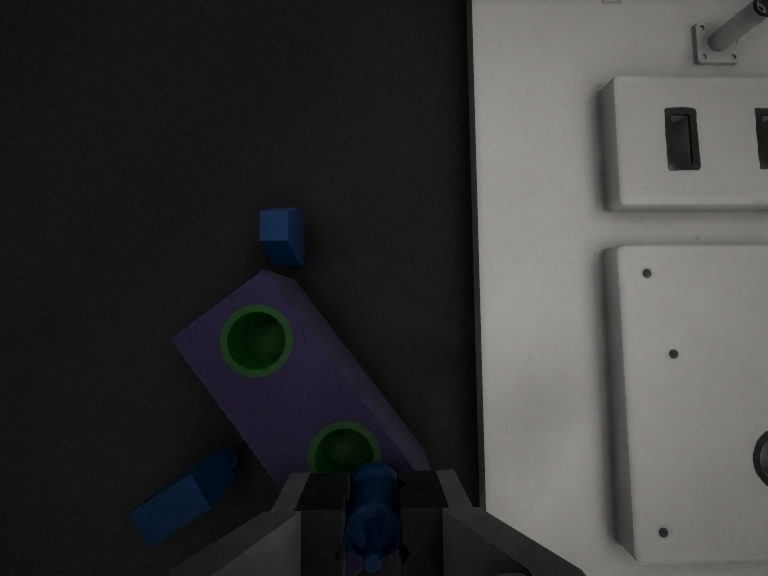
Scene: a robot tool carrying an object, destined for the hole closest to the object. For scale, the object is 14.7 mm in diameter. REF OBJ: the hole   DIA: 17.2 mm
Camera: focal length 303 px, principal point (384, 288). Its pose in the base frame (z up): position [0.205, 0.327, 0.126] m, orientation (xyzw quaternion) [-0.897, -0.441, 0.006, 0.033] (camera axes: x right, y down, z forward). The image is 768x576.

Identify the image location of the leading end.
(373, 486)

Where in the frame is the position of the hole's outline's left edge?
(314, 455)

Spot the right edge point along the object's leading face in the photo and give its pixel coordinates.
(400, 489)

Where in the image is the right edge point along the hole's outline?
(373, 462)

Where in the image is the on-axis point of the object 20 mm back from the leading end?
(372, 553)

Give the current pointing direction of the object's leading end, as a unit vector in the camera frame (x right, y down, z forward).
[-0.02, -0.03, 1.00]

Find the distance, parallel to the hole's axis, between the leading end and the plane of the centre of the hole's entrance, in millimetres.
5.5 mm

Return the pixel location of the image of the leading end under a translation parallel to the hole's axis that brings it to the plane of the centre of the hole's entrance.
(374, 475)

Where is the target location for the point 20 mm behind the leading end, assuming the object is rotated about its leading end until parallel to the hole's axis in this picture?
(372, 544)

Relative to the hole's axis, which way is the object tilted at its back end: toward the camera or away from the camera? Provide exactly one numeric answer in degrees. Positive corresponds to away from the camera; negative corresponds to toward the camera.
6

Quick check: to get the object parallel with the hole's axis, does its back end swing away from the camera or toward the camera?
Toward

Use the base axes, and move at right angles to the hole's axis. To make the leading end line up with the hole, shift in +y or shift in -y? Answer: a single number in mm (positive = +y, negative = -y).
-3.9

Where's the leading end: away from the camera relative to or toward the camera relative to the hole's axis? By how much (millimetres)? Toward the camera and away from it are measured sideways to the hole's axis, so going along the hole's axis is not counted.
Away, 3.8 mm

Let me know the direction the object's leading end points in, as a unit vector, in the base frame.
[-0.08, 0.06, -1.00]

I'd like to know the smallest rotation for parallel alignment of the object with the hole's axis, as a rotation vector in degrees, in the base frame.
[-3, -4, 0]

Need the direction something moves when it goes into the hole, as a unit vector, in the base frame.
[0.00, 0.00, -1.00]

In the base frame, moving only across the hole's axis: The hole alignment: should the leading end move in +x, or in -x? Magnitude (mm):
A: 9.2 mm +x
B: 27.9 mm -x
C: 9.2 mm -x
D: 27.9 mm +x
C

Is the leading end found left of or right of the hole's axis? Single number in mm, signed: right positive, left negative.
9.3

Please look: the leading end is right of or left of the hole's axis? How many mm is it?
Right, 9.3 mm
